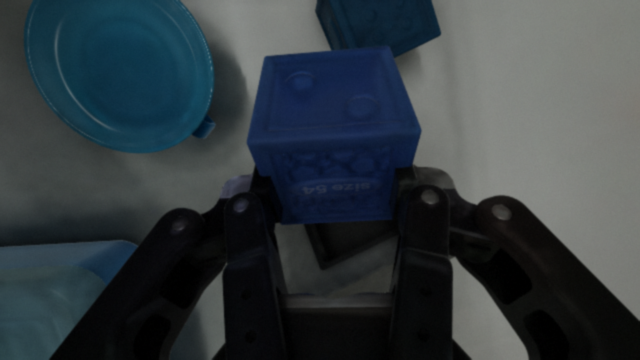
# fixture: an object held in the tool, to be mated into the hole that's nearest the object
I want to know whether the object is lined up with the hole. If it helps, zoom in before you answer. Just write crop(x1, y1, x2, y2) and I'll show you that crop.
crop(220, 20, 520, 320)
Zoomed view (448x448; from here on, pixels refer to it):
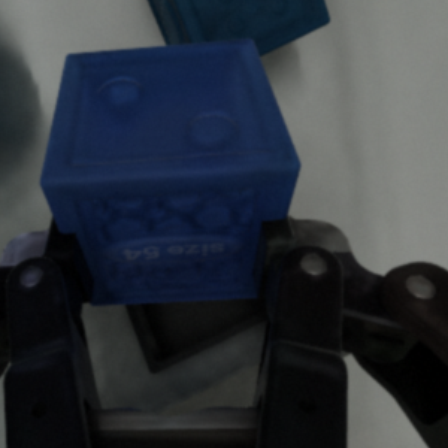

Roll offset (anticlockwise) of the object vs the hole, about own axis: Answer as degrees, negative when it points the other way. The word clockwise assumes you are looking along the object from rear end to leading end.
-19

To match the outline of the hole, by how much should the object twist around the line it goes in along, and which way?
Anticlockwise, 19°.

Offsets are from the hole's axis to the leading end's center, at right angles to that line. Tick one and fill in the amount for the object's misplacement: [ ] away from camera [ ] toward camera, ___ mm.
Away from camera, 3.7 mm

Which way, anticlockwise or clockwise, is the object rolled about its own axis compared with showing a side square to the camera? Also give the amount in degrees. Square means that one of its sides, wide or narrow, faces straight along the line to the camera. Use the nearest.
Anticlockwise, 1°

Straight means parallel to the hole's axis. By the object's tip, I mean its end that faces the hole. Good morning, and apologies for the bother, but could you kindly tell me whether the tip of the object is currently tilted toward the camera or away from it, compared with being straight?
Away

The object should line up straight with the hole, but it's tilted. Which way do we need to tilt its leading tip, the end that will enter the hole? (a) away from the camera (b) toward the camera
b

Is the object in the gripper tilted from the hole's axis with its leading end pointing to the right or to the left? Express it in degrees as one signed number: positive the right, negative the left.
-13

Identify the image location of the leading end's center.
[171, 235]

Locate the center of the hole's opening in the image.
[196, 267]

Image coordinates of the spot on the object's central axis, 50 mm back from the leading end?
[164, 109]

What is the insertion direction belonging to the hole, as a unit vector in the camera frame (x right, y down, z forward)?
[0.32, 0.59, 0.74]

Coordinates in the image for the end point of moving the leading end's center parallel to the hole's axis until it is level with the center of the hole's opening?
[184, 264]

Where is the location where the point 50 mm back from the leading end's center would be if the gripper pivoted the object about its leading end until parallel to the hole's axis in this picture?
[117, 117]

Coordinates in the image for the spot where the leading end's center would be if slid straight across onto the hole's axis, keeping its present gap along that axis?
[184, 238]

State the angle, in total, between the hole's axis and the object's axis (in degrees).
14°
